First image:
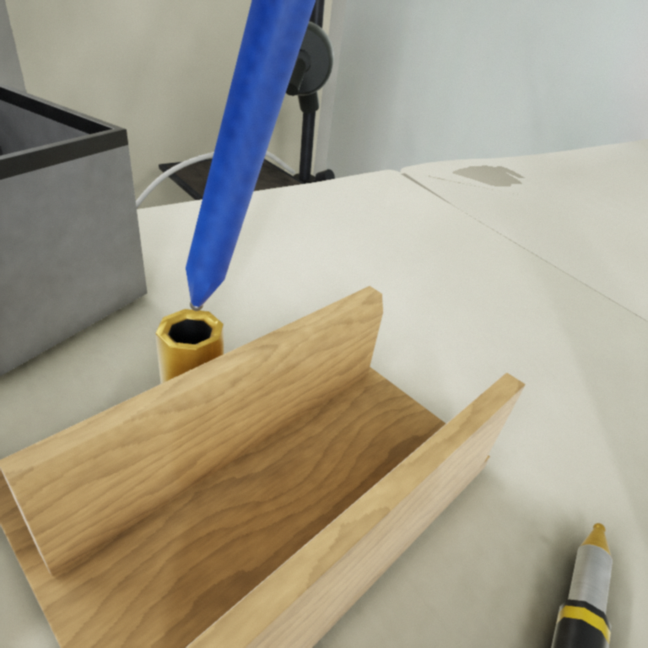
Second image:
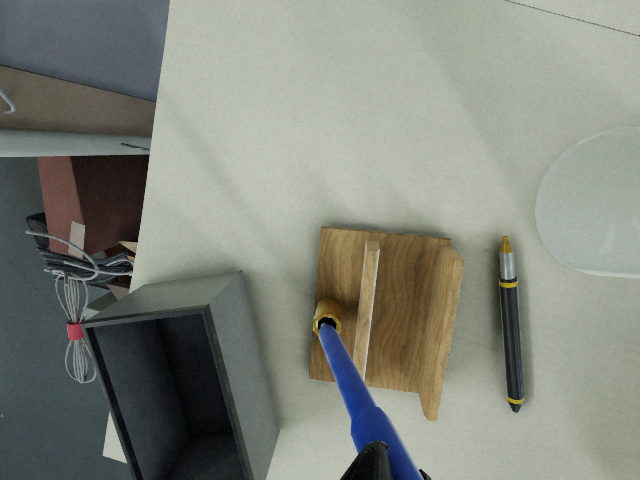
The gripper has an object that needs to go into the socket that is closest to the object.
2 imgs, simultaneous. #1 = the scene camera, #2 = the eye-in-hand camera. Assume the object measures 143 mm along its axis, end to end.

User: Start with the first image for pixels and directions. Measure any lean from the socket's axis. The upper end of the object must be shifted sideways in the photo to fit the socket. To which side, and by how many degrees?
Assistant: Left, 12.9°
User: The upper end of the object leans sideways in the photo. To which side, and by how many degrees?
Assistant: Right, 12.9°
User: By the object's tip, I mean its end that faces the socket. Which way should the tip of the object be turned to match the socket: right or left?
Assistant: Right
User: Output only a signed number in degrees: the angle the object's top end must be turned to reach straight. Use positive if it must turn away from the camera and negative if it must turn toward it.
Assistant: 9.5
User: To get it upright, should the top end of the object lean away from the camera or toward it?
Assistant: away
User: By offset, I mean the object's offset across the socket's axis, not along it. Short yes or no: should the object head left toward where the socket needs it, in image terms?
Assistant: Yes
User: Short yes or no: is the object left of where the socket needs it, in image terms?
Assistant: No
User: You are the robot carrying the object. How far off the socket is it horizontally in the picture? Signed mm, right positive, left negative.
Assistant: +1.6 mm
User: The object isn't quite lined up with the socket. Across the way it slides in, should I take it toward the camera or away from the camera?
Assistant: toward
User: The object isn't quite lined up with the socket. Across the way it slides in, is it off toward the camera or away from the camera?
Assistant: away
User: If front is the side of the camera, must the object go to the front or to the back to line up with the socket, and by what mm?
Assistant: To the front, 3.3 mm.
